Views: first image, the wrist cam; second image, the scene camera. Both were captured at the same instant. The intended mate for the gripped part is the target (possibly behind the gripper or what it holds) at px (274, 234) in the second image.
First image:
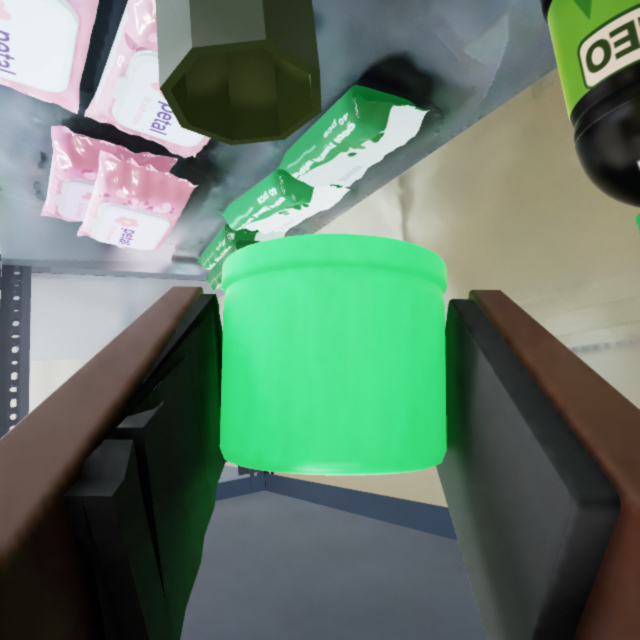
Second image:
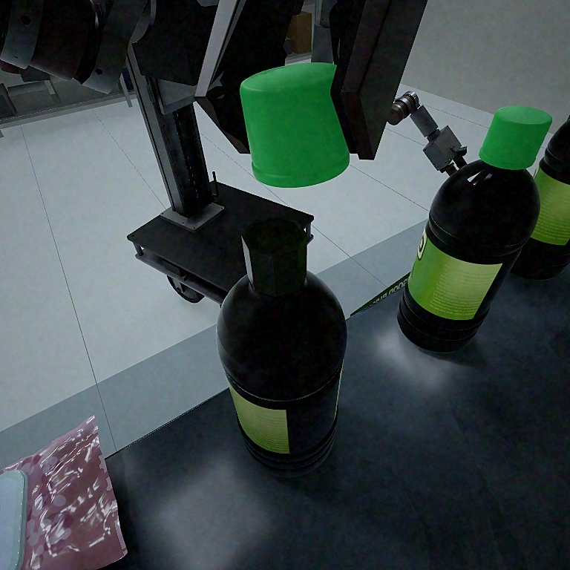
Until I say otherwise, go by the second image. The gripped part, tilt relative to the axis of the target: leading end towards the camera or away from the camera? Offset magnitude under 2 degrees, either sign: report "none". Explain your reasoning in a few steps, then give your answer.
Leading end at (300, 165)
20 mm back along its center line: (293, 95)
If it were straight, that would be at (300, 96)
The difference has a component of 1.7 px away from the camera
At about 1.27 px/mm, that's 1.7 / 1.27 = 1.3 mm
Its back end leans asin(1.3 / 20) = 4° that way, so its leading end points towards the camera
Answer: Towards

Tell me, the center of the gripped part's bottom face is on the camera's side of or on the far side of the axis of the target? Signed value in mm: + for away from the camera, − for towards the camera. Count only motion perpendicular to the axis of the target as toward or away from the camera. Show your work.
The second image: leading end at (300, 165), target at (274, 234)
The first image: leading end at (333, 272), target at (246, 101)
Let g be the gap along the axis, d the offset away from the second image's camera, and s the offset to the right in the second image
s ≈ 10.1 mm
In the second image it looks 20.9 mm out along the axis: 0.79 g + 0.61 d - 0.03 s = 20.9
In the first image it looks 21.8 mm out along the axis: 0.82 g - 0.49 d - 0.31 s = 21.8
Solving: g = 28.8 mm, d = -2.6 mm
Answer: -2.6

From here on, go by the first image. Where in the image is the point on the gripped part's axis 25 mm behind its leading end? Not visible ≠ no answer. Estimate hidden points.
(332, 459)

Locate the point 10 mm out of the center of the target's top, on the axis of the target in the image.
(251, 161)

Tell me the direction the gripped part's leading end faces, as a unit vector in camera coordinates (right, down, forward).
[0.01, -0.98, 0.18]

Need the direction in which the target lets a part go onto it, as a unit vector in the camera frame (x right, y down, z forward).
[-0.10, -0.98, 0.17]

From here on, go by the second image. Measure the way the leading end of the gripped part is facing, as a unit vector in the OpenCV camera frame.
[0.13, 0.73, 0.67]

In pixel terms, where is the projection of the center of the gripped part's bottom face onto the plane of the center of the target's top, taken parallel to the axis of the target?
(301, 238)

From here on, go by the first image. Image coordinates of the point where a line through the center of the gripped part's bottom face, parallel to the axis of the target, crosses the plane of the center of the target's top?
(312, 86)

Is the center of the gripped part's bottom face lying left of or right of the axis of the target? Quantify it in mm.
Right, 10.2 mm

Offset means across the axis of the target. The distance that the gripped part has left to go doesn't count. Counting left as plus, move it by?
10.2 mm

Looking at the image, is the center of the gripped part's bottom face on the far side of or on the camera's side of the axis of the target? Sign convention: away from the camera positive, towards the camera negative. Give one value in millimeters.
-2.3

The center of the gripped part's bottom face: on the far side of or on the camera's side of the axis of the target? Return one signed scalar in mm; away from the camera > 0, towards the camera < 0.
-2.3
